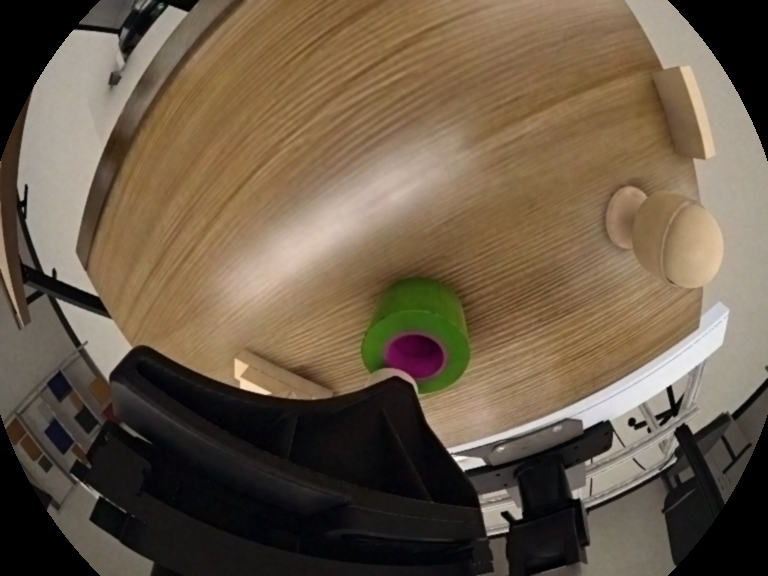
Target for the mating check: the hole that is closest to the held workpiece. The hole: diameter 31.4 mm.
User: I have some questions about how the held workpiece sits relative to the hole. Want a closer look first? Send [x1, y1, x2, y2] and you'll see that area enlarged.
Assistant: [310, 320, 480, 490]
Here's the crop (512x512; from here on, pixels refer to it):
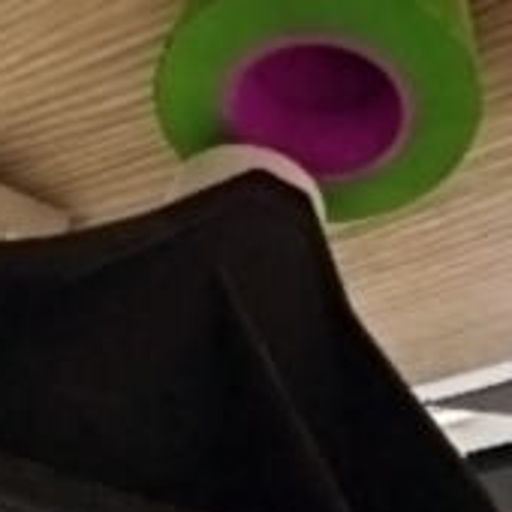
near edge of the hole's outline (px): (327, 44)
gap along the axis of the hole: 8 mm
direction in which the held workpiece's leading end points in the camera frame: [0.15, -0.31, 0.94]
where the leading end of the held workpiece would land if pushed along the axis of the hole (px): (251, 179)
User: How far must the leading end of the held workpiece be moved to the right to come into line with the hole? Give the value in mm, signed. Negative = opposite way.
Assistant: 10
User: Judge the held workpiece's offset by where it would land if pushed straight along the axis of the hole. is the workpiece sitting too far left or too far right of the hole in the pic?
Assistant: too far left
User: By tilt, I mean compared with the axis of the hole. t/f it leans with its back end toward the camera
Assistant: true
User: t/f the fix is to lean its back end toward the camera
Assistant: false
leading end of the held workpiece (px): (246, 206)
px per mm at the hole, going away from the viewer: 4.2
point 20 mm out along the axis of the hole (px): (309, 192)
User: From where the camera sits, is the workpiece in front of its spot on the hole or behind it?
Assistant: behind
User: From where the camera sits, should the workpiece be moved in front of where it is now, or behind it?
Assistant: in front
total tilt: 8 degrees
